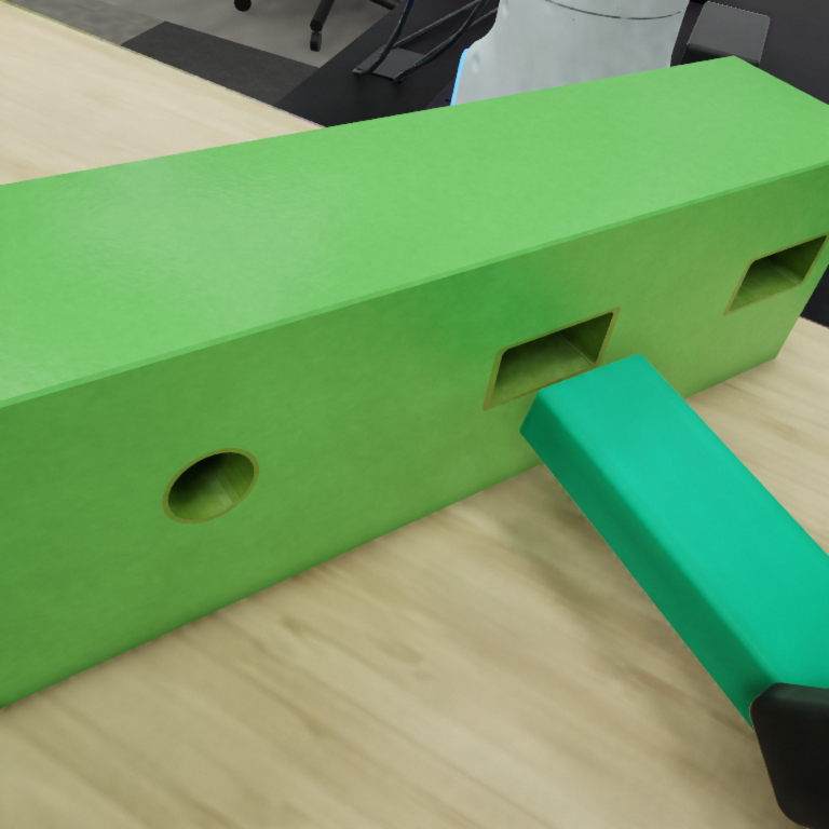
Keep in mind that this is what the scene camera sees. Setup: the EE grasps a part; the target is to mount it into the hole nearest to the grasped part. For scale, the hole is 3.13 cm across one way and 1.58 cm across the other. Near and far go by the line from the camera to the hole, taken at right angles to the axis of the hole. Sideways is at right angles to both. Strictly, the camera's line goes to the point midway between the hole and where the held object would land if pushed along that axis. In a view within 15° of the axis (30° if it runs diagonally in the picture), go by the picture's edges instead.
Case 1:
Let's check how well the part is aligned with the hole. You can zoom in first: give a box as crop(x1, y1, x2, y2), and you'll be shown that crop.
crop(329, 170, 829, 670)
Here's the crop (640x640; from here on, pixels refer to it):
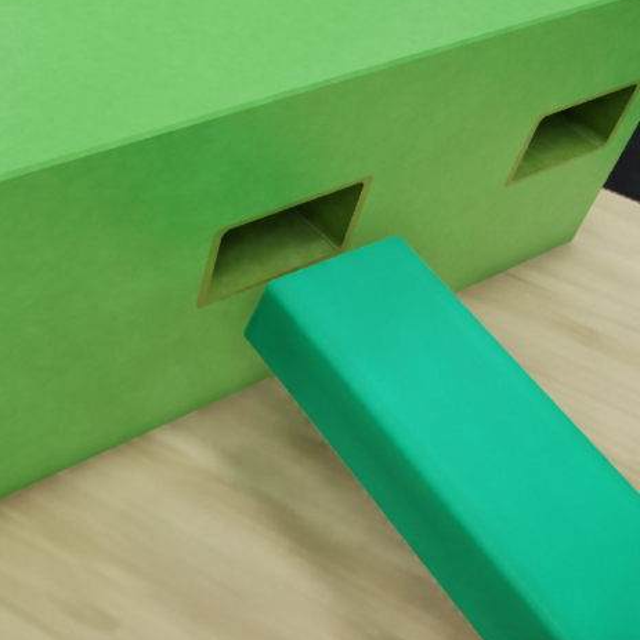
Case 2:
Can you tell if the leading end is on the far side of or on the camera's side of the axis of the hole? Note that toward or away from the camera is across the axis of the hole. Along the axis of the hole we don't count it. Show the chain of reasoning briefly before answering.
Leading end at [319, 281], hole at [285, 241]
Gap along the axis ≈ 9.1 mm
Pushed straight in, it lands at [284, 249]
Its miss has a component of 4.7 px away from the camera
Scale that way ≈ 2.88 px/mm
Offset = 4.7 / 2.88 = 1.6 mm
=> Far side
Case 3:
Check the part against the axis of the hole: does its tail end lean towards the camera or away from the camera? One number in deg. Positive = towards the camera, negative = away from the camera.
-5
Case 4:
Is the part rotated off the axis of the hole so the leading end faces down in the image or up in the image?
Up
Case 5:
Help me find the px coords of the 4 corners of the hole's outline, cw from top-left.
[223, 231], [365, 180], [340, 249], [204, 303]
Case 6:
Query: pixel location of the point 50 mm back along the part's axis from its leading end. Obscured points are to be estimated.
[529, 527]
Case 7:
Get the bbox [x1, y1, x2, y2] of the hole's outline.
[204, 180, 365, 303]
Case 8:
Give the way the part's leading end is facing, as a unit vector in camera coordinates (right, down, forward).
[-0.52, -0.72, 0.45]
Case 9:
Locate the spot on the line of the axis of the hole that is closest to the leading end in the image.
[321, 274]
